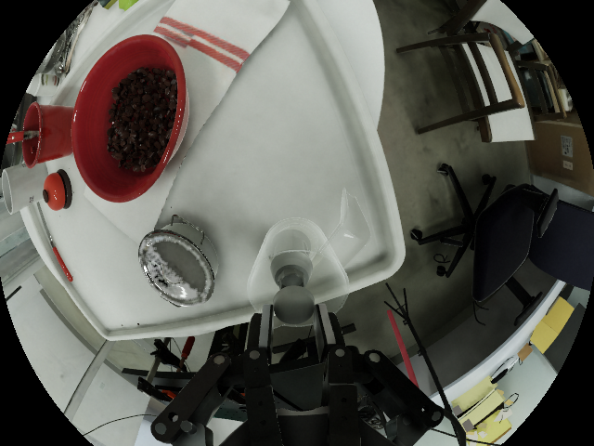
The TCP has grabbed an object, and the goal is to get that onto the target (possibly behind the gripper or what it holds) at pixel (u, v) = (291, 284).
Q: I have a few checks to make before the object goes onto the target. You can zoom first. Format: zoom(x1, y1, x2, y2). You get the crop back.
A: zoom(250, 240, 350, 340)
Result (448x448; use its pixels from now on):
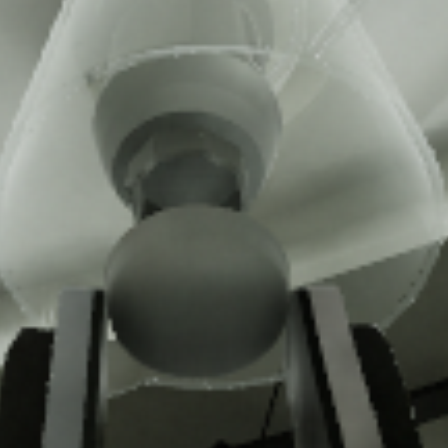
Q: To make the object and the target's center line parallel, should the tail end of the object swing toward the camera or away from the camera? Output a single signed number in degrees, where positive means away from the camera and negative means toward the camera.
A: 8
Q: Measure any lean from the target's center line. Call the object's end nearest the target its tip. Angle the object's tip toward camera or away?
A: toward
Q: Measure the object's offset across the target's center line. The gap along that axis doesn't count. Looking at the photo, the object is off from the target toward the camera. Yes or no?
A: Yes
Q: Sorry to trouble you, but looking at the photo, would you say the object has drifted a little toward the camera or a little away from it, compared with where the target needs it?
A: toward
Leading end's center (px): (196, 283)
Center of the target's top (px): (188, 199)
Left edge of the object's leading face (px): (103, 285)
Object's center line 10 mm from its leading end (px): (199, 320)
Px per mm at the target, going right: 5.3
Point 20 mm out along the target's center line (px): (190, 269)
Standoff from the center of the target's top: 29.1 mm
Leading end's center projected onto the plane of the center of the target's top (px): (193, 176)
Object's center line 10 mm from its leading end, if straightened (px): (198, 327)
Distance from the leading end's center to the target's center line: 5.4 mm
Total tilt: 8°
